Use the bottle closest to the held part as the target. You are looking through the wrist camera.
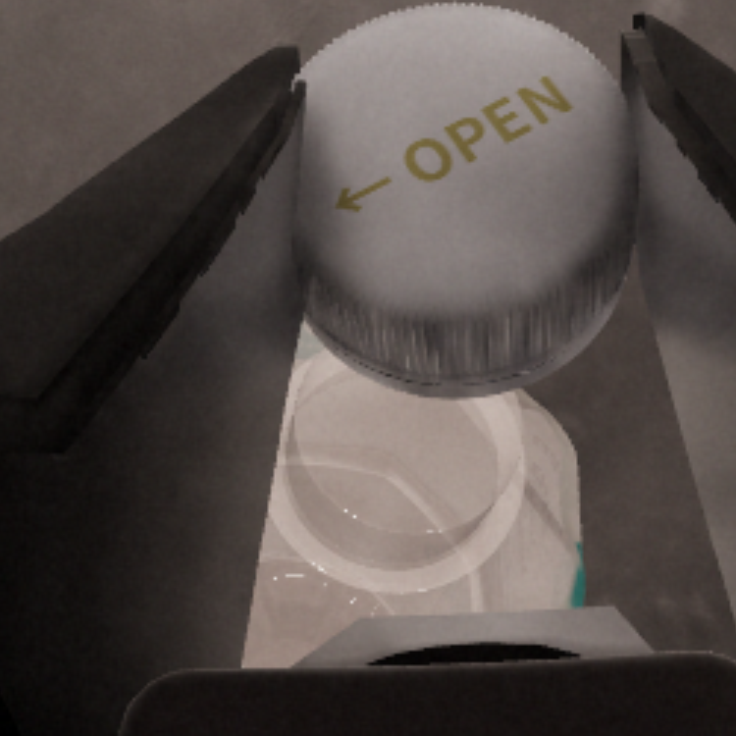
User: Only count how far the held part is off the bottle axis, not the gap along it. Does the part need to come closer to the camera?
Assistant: Yes.

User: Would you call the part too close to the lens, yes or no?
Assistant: No

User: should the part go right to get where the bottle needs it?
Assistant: yes

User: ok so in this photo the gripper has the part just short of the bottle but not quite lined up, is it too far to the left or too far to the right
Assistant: too far to the left

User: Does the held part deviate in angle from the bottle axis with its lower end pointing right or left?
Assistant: right

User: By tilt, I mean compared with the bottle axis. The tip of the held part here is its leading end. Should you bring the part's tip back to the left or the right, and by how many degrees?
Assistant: The left, 13°

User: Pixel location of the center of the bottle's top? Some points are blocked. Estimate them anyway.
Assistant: (410, 421)

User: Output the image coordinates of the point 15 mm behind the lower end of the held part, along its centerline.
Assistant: (449, 145)

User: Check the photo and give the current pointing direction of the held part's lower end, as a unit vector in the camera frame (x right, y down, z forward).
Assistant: [0.02, 0.54, 0.84]

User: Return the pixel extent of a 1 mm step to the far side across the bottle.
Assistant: 8.8

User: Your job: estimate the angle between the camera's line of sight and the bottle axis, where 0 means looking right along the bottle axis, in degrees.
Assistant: 21 deg

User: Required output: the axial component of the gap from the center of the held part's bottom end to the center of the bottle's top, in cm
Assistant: 3.1 cm

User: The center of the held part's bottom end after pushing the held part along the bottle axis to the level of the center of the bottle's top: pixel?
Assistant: (406, 372)
